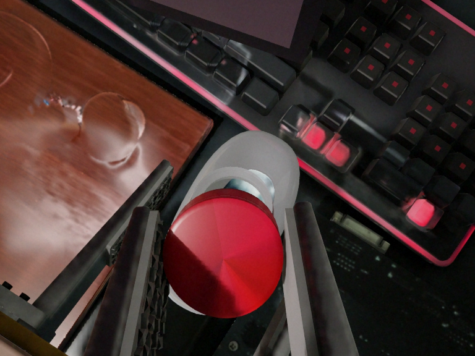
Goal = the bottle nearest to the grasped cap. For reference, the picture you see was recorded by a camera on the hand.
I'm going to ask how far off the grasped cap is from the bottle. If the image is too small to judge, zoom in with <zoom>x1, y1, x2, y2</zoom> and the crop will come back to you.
<zoom>100, 80, 370, 350</zoom>
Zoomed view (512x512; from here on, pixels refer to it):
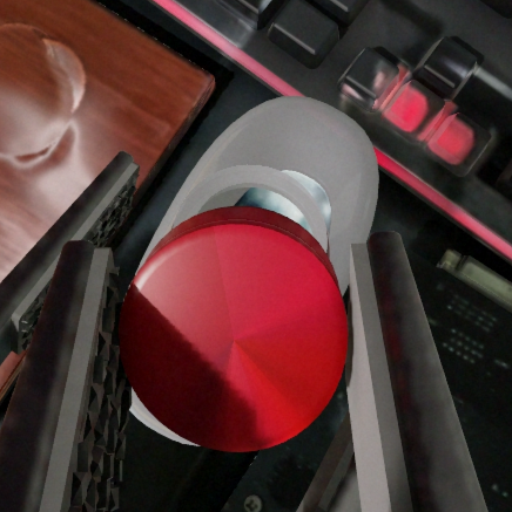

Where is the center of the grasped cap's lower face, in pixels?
(238, 309)

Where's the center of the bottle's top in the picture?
(249, 241)

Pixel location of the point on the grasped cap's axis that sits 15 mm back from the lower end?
(235, 334)

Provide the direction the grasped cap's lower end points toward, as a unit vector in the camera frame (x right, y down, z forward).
[0.01, -0.08, 1.00]

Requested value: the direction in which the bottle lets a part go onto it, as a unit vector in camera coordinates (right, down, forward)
[-0.02, 0.15, 0.99]

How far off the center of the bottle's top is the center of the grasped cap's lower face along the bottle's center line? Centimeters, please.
Unclear when looking along the axis: about 0.30 to 1.90 cm. A look from the side would settle it.

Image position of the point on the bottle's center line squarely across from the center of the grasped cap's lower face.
(249, 233)

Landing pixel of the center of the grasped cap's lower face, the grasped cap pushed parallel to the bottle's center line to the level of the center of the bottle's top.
(239, 311)

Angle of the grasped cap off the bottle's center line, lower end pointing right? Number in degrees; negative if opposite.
+1

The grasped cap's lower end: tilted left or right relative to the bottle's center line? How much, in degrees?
right, 1°

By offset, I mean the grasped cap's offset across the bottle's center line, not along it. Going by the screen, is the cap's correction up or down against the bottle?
The correction is up on the screen.

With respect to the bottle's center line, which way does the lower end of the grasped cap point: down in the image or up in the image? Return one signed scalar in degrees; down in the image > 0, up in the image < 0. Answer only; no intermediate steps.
-14

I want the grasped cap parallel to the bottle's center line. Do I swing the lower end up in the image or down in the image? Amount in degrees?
down, 14°
